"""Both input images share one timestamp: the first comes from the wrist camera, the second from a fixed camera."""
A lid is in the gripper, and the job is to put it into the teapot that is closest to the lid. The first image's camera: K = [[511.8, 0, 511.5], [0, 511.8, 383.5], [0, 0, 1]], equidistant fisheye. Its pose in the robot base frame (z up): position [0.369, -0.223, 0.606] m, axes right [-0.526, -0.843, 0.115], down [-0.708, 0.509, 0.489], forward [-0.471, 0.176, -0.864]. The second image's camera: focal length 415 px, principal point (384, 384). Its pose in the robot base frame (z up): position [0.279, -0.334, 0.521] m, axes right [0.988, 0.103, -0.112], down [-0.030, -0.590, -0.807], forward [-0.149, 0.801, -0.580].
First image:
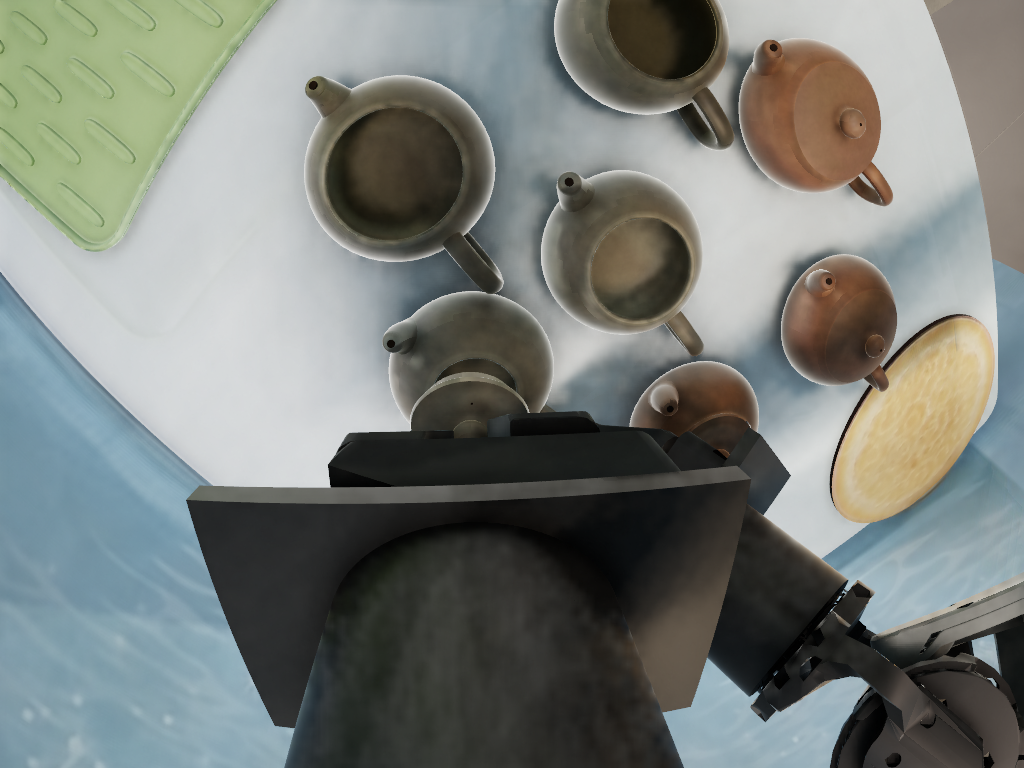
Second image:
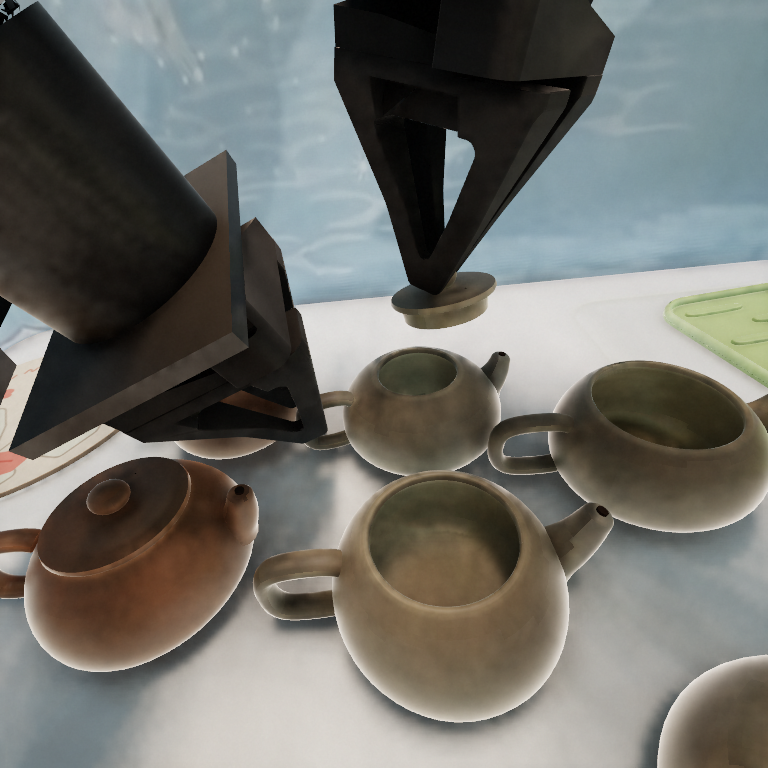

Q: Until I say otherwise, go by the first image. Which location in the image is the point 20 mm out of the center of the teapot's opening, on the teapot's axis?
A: (477, 422)

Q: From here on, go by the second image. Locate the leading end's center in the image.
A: (445, 312)

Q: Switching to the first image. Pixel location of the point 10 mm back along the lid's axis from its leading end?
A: (470, 426)

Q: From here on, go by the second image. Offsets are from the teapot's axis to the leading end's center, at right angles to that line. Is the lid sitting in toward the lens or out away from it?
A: in

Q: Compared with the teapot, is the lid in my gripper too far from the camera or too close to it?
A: It's too close to the camera.

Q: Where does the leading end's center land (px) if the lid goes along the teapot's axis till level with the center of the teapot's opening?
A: (447, 376)

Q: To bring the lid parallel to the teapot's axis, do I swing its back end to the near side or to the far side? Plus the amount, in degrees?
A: 7° to the near side

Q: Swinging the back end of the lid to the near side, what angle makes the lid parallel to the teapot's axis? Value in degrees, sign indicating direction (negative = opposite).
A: 7

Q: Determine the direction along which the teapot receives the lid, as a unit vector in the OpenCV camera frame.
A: [0.11, 0.81, 0.58]

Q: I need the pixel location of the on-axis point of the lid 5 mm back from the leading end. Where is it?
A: (444, 301)

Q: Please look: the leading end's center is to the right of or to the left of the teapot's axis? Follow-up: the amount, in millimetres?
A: 14.9 mm right

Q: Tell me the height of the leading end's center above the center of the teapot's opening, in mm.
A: 33.6

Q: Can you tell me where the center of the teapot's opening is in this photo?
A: (416, 370)

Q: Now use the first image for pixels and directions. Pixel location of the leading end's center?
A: (469, 408)

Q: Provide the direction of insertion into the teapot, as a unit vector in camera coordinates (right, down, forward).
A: [-0.11, -0.49, 0.86]

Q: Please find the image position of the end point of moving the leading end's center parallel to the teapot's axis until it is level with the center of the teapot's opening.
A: (466, 367)

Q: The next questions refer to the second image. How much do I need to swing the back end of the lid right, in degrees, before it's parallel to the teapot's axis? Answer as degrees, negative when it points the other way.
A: 7

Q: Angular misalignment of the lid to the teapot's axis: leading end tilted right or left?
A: right

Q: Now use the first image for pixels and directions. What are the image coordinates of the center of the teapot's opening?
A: (474, 398)

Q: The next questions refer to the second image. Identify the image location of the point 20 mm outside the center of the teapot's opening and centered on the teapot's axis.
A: (413, 335)

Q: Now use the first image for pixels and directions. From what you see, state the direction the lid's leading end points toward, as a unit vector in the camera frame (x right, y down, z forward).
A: [-0.09, -0.63, 0.77]
